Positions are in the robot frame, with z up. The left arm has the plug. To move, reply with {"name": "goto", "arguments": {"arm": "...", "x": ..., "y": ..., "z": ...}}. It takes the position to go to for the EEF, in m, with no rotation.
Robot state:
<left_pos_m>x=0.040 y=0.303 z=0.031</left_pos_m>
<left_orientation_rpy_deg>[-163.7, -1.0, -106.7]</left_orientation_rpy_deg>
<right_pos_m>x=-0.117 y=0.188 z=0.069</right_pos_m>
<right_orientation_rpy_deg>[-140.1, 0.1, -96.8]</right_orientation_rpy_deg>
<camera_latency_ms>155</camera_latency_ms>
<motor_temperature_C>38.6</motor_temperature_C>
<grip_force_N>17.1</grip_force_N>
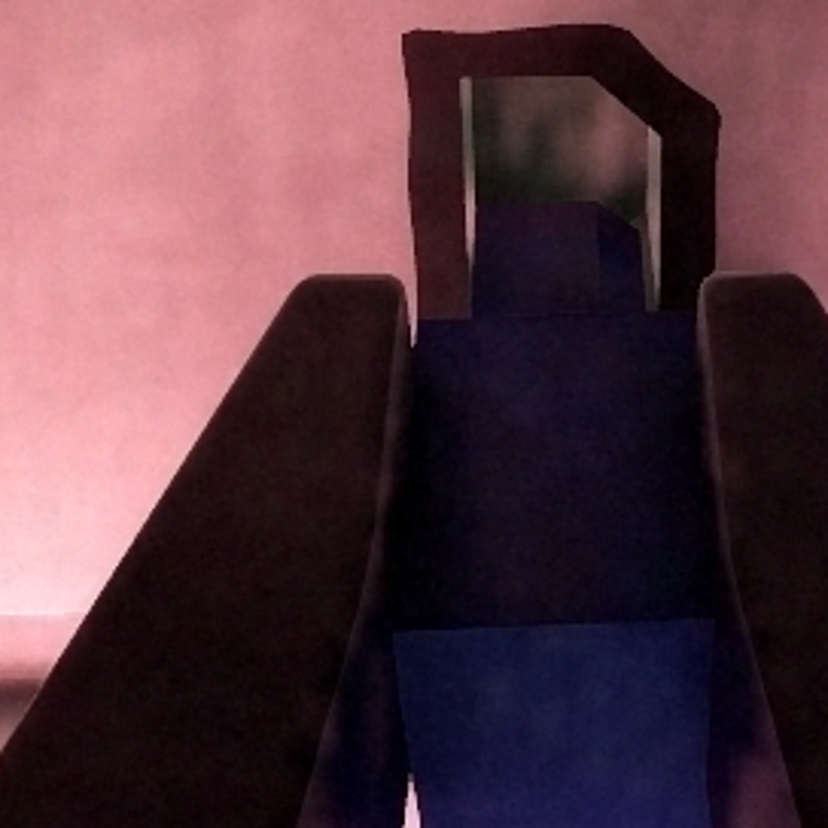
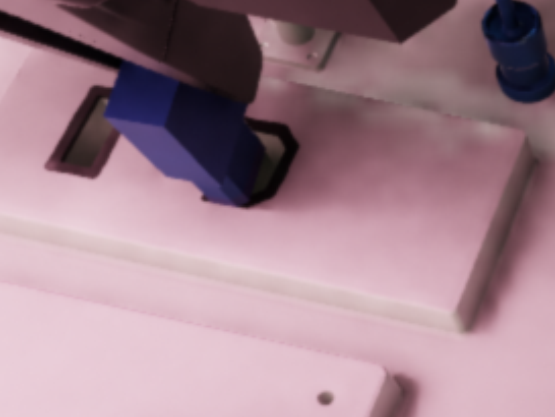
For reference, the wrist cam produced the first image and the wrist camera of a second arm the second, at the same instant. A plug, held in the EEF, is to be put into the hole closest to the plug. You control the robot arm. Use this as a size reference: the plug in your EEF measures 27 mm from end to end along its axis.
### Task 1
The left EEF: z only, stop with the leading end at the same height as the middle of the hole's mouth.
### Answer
{"name": "goto", "arguments": {"arm": "left", "x": 0.040, "y": 0.303, "z": 0.029}}
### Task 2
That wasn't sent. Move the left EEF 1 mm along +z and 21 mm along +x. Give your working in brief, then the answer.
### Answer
Now at x=0.040 y=0.303 z=0.031
Move by x=0.021 y=0.000 z=0.001
x: 0.040 + 0.021 = 0.061
y: 0.303 + 0.000 = 0.303
z: 0.031 + 0.001 = 0.032
Answer: {"name": "goto", "arguments": {"arm": "left", "x": 0.061, "y": 0.303, "z": 0.032}}
